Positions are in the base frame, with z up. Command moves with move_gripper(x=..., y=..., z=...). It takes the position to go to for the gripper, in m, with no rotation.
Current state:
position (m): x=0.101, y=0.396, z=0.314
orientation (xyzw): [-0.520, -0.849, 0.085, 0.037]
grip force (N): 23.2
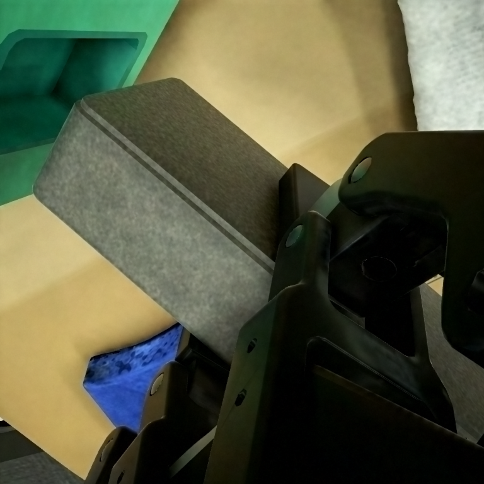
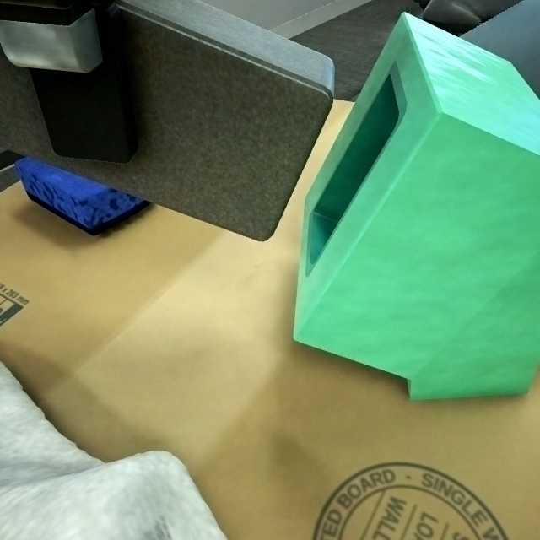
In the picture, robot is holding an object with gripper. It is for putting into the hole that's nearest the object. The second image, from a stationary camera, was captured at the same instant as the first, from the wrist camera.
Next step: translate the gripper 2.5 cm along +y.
move_gripper(x=0.101, y=0.421, z=0.314)
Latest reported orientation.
[-0.520, -0.849, 0.085, 0.037]
